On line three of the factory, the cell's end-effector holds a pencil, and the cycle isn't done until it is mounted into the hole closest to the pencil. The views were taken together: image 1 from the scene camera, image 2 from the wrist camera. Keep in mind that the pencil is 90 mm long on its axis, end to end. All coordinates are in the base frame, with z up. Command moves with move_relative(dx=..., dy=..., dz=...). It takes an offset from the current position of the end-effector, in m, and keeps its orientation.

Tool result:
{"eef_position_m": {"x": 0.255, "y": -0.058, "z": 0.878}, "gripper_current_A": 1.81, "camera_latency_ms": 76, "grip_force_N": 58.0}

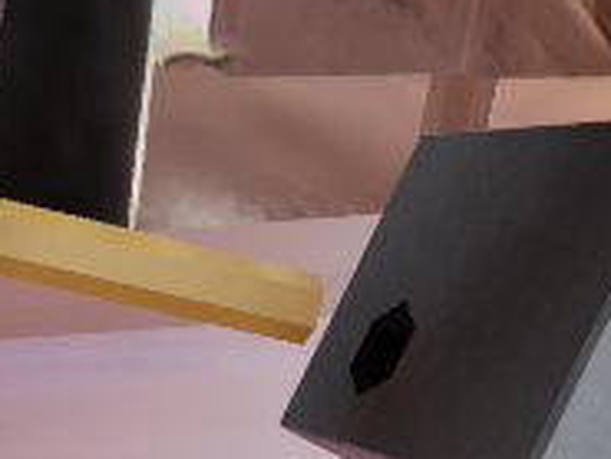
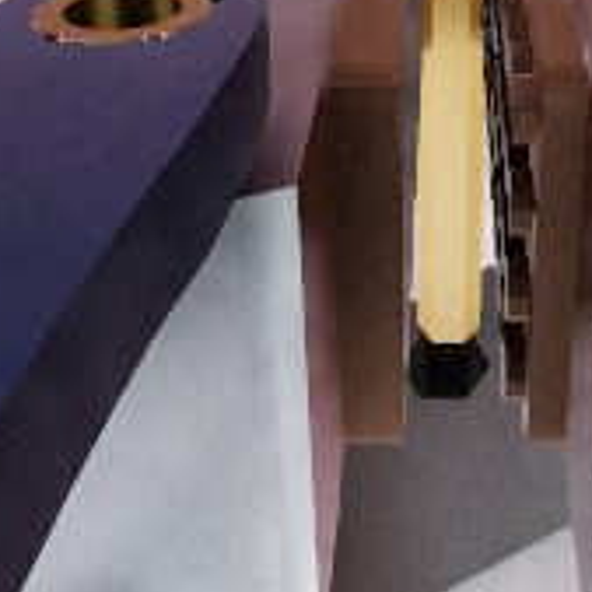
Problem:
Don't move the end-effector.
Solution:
move_relative(dx=0.000, dy=0.000, dz=0.000)
